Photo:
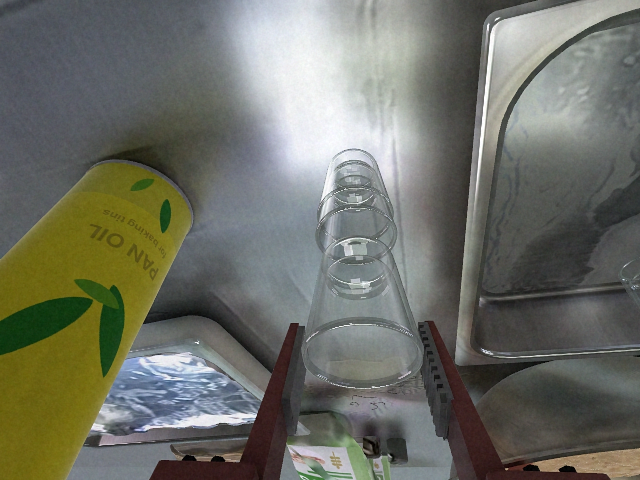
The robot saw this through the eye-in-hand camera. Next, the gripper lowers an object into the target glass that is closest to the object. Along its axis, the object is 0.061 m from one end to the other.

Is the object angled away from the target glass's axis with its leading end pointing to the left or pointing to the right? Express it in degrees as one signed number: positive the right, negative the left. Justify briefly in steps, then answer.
Leading end at [356, 261]
50 mm back along its center line: [361, 338]
If it were straight, that would be at [360, 343]
The difference has a component of 0.7 px to the right
At about 2.25 px/mm, that's 0.7 / 2.25 = 0.3 mm
Its tail end leans asin(0.3 / 50) = 0° that way
Answer: 0
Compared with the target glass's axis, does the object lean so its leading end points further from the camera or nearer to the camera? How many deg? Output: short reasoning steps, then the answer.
Leading end at [356, 261]
50 mm back along its center line: [361, 338]
If it were straight, that would be at [360, 343]
The difference has a component of 4.4 px nearer to the camera
At about 1.13 px/mm, that's 4.4 / 1.13 = 3.9 mm
Its tail end leans asin(3.9 / 50) = 4° that way, so its leading end points further from the camera
Answer: further, 4°
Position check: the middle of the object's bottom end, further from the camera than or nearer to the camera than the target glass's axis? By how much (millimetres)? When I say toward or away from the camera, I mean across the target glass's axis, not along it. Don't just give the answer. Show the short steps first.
Leading end at [356, 261], target glass at [355, 238]
Gap along the axis ≈ 26.5 mm
Pushed straight in, it lands at [355, 229]
Its miss has a component of 9.2 px nearer to the camera
Scale that way ≈ 1.17 px/mm
Offset = 9.2 / 1.17 = 7.9 mm
Answer: nearer, 7.9 mm
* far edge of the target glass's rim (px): [357, 264]
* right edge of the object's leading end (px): [393, 259]
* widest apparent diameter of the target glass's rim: 76 px
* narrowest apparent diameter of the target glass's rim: 54 px
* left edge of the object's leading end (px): [321, 263]
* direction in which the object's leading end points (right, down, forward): [0.05, -0.64, 0.77]
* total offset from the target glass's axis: 7.9 mm
